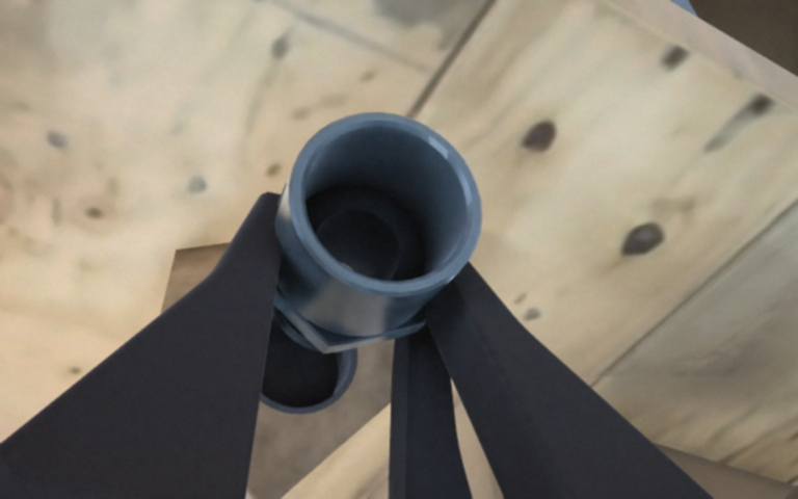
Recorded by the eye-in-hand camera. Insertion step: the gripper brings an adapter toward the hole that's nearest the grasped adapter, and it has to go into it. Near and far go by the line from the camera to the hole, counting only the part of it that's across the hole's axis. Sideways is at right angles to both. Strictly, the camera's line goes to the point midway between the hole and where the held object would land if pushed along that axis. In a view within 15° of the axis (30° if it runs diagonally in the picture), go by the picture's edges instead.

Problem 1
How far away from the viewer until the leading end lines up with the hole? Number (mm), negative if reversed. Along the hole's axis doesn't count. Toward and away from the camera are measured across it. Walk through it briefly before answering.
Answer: Leading end at (328, 295), hole at (298, 353)
Gap along the axis ≈ 33.2 mm
Pushed straight in, it lands at (300, 345)
Its miss has a component of 8.4 px away from the viewer
Scale that way ≈ 4.66 px/mm
Offset = 8.4 / 4.66 = 1.8 mm
Final answer: -1.8

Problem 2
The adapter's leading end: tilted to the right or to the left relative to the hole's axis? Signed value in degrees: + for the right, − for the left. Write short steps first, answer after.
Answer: Leading end at (328, 295)
30 mm back along its center line: (367, 233)
If it were straight, that would be at (364, 228)
The difference has a component of 4.8 px to the right
At about 7.12 px/mm, that's 4.8 / 7.12 = 0.7 mm
Its rear end leans asin(0.7 / 30) = 1° that way, so its leading end points to the left
Final answer: -1
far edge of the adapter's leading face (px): (354, 247)
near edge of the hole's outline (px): (272, 401)
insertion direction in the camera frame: [-0.25, 0.36, 0.90]
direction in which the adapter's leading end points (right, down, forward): [-0.26, 0.34, 0.90]
